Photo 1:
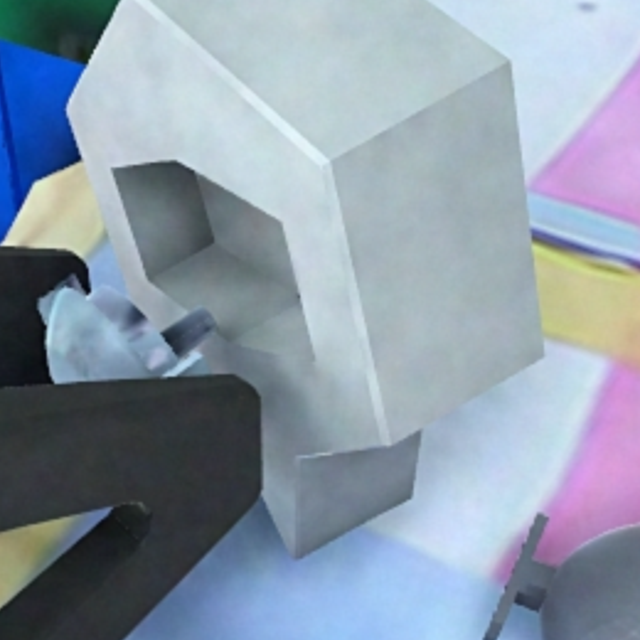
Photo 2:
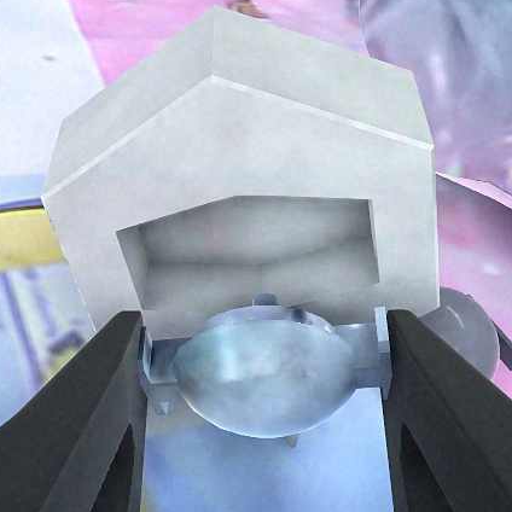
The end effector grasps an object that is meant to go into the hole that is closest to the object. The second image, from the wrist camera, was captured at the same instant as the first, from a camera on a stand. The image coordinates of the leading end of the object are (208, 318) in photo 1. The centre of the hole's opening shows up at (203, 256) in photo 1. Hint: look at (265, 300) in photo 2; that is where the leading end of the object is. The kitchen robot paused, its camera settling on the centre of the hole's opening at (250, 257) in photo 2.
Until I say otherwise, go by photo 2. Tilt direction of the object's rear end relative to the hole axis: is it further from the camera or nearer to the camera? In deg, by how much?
further, 9 deg
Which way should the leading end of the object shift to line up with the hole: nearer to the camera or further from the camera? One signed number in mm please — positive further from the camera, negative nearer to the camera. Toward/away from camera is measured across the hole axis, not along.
-6.3
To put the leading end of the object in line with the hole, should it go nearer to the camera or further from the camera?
nearer
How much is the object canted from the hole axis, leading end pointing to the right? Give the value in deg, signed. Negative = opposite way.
+1
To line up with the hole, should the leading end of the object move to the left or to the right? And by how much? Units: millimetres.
left, 1.9 mm
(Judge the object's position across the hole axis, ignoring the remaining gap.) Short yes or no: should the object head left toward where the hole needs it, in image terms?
Yes
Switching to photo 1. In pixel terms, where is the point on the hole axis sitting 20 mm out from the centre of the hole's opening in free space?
(45, 344)
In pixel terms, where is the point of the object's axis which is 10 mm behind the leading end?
(134, 372)
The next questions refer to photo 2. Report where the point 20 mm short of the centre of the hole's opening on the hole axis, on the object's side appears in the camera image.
(252, 376)
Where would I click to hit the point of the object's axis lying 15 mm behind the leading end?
(266, 399)
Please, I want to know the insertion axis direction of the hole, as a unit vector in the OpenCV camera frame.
[0.00, -0.62, 0.79]
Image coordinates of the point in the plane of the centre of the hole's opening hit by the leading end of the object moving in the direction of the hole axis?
(265, 289)
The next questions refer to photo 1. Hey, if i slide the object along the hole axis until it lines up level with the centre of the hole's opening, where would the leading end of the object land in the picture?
(223, 309)
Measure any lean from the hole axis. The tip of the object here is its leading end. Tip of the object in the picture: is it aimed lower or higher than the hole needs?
higher
